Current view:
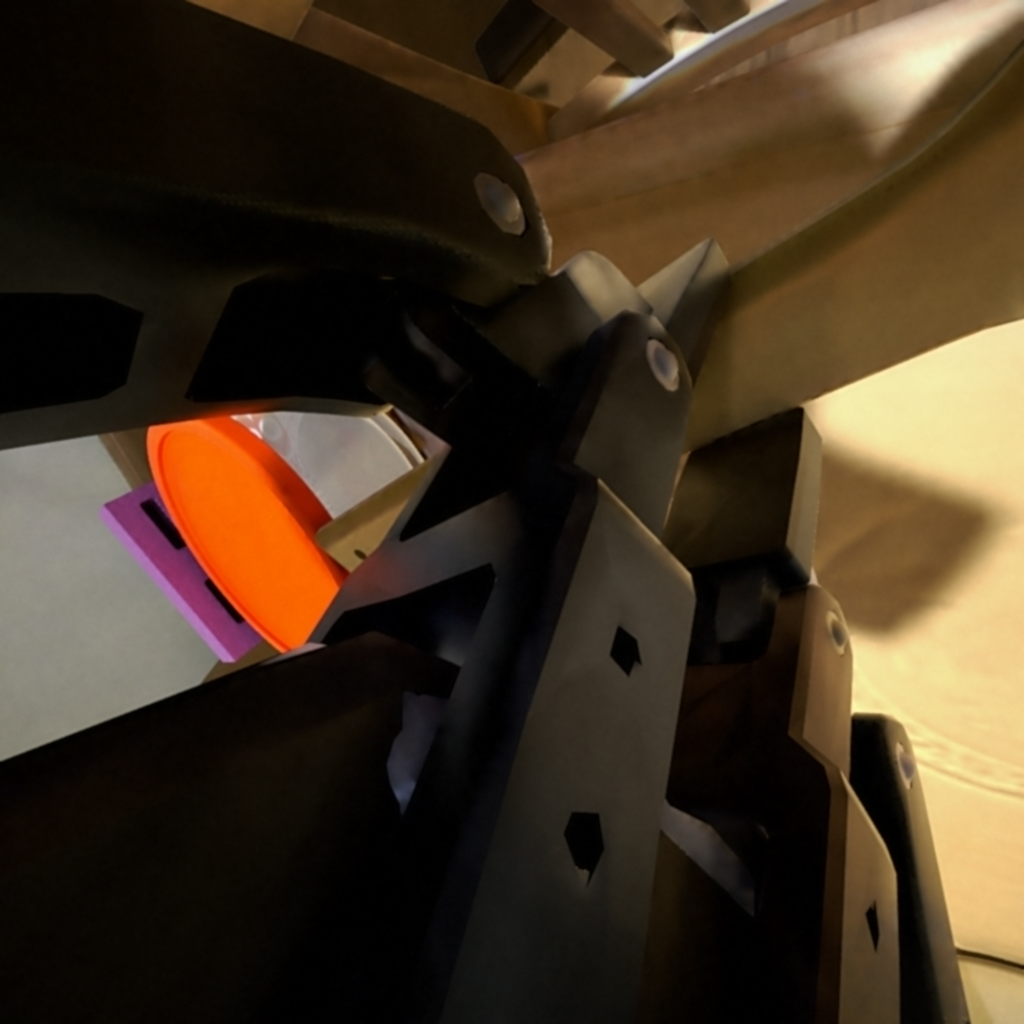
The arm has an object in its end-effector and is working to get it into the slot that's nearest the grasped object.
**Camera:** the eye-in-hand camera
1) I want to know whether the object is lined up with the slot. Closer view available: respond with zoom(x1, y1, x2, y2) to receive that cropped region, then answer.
zoom(160, 440, 420, 700)
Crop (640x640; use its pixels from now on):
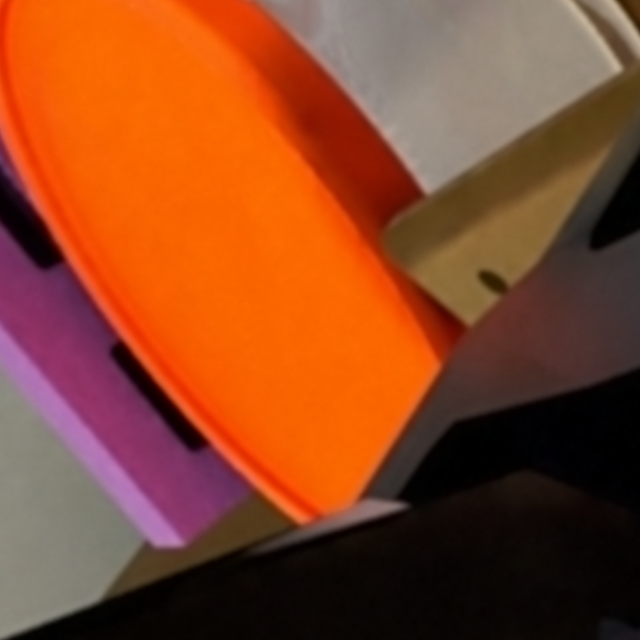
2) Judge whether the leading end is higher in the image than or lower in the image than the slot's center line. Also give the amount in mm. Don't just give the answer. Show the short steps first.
Leading end at (457, 294), slot at (166, 392)
Gap along the axis ≈ 167.8 mm
Pushed straight in, it lands at (167, 393)
Its miss has a component of 1.1 px down in the image
Scale that way ≈ 3.99 px/mm
Offset = 1.1 / 3.99 = 0.3 mm
Answer: lower, 0.3 mm
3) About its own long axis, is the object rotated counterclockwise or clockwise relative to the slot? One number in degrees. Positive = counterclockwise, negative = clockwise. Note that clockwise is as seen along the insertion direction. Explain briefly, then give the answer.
Across its leading end, its midline runs from (386, 233) to (525, 351)
Matched to the slot, that would run from (400, 221) to (512, 365)
So it's rolled about 12° counterclockwise
Answer: 12
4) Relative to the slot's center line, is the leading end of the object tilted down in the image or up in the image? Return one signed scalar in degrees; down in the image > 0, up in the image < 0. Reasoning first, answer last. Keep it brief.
Leading end at (457, 294)
20 mm back along its center line: (510, 267)
If it were straight, that would be at (516, 273)
The difference has a component of 5.4 px up in the image
At about 6.56 px/mm, that's 5.4 / 6.56 = 0.8 mm
Its tail end leans asin(0.8 / 20) = 2° that way, so its leading end points down in the image
Answer: 2
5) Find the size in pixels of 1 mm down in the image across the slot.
4.0
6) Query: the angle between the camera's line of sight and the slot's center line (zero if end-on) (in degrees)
15 deg
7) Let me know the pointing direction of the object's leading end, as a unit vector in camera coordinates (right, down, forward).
[-0.63, 0.27, 0.73]
